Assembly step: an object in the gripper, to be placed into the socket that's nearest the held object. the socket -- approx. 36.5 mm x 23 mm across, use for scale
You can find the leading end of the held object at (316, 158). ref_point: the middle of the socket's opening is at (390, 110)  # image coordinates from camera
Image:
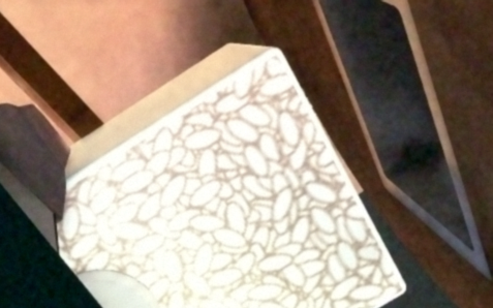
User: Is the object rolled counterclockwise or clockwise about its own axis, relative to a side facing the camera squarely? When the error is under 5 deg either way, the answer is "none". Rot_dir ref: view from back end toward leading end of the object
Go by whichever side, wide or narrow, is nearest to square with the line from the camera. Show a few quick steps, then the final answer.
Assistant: Across its leading end, its midline runs from (252, 41) to (373, 262)
Square to the camera, that would run from (244, 47) to (389, 271)
So it's rolled about 20° clockwise
Final answer: clockwise
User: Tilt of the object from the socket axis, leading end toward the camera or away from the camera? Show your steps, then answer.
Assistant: If it were straight, the object would be seen about 80° from end-on
It's seen about 78° from end-on
Its back end leans 80 - 78 = 2° toward the camera, so its leading end points away from the camera
Final answer: away
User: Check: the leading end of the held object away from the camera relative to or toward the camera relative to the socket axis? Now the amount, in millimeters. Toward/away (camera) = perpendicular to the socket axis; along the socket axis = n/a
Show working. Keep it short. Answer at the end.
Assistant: Leading end at (316, 158), socket at (390, 110)
Gap along the axis ≈ 10.9 mm
Pushed straight in, it lands at (391, 114)
Its miss has a component of 1.0 px away from the camera
Scale that way ≈ 2.38 px/mm
Offset = 1.0 / 2.38 = 0.4 mm
Final answer: away, 0.4 mm
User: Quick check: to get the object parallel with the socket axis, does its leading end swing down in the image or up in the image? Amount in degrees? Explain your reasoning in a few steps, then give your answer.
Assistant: Leading end at (316, 158)
30 mm back along its center line: (126, 276)
If it were straight, that would be at (123, 269)
The difference has a component of 6.7 px down in the image
At about 7.18 px/mm, that's 6.7 / 7.18 = 0.9 mm
Its back end leans asin(0.9 / 30) = 2° that way, so its leading end points up in the image
Final answer: down, 2 deg
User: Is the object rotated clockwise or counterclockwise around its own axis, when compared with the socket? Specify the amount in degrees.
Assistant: counterclockwise, 15 deg
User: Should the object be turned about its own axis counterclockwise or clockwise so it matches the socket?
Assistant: clockwise
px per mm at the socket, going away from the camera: 2.4
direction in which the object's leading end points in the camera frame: [0.84, -0.53, -0.13]
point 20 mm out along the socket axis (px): (254, 189)
